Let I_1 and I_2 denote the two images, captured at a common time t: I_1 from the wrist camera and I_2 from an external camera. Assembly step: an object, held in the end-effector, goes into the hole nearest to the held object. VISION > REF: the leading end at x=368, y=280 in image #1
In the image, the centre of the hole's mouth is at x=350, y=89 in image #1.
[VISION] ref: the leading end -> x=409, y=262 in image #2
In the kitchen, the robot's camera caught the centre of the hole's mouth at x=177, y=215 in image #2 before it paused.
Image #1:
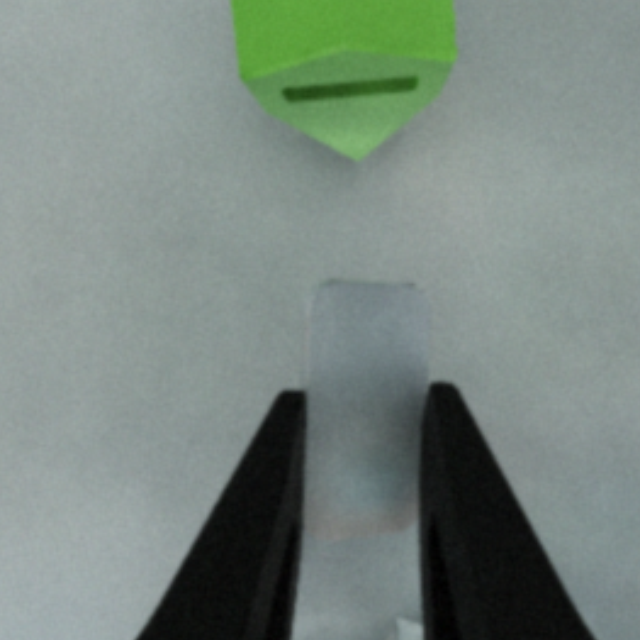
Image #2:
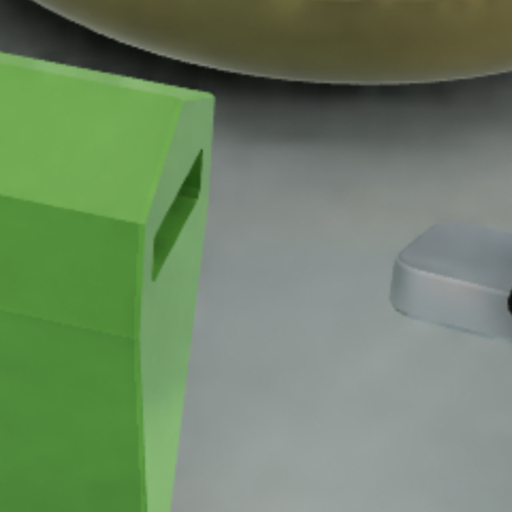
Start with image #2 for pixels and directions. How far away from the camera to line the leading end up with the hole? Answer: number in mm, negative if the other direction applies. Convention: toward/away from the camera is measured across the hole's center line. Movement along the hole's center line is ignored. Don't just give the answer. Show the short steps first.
Image #2: leading end at x=409, y=262, hole at x=177, y=215
Image #1: leading end at x=368, y=280, hole at x=350, y=89
Let g be the gap along the axis, d the offset away from image #2's camera, and s the offset downward in image #2
s ≈ -0.1 mm
In image #2 it looks 25.3 mm out along the axis: 0.98 g + 0.21 d = 25.3
In image #1 it looks -0.1 mm across the axis (right is positive): 0.81 d - 0.59 s = -0.1
Solving: g = 25.9 mm, d = -0.2 mm
Answer: 0.2
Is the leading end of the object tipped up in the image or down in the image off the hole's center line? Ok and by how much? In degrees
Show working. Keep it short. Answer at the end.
Leading end at x=409, y=262
10 mm back along its center line: x=498, y=284
If it were straight, that would be at x=502, y=281
The difference has a component of 3.8 px down in the image
At about 9.44 px/mm, that's 3.8 / 9.44 = 0.4 mm
Its back end leans asin(0.4 / 10) = 2° that way, so its leading end points up in the image
Answer: Up, 2 degrees
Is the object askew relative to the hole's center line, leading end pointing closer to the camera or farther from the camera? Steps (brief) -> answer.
If it were straight, the object would be seen about 81° from end-on
It's seen about 74° from end-on
Its back end leans 81 - 74 = 7° closer to the camera, so its leading end points farther from the camera
Answer: Farther
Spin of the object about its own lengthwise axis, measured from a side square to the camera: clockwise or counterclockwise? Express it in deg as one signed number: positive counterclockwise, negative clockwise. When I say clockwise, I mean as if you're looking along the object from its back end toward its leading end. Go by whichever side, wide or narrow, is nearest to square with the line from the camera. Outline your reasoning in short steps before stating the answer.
Across its leading end, its midline runs from x=406, y=288 to x=413, y=236
Square to the camera, that would run from x=402, y=289 to x=417, y=235
So it's rolled about 21° counterclockwise
Answer: 21
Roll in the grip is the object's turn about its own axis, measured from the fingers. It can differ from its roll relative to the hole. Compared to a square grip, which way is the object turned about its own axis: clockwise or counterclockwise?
Clockwise
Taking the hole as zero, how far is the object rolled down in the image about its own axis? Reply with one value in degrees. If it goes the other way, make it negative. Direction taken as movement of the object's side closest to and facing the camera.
-16
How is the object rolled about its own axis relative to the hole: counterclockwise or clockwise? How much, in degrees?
Clockwise, 16 degrees
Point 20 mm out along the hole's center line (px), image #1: x=364, y=238
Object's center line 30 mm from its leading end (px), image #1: x=360, y=488
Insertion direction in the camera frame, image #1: [-0.09, -0.99, -0.12]
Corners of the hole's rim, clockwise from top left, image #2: x=203, y=145, x=200, y=195, x=151, y=286, x=154, y=236
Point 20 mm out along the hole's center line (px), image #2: x=356, y=252
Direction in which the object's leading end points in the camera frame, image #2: [-0.87, -0.25, 0.42]
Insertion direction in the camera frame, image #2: [-0.93, -0.21, 0.30]
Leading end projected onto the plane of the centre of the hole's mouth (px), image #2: x=177, y=214
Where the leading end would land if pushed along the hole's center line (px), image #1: x=350, y=89
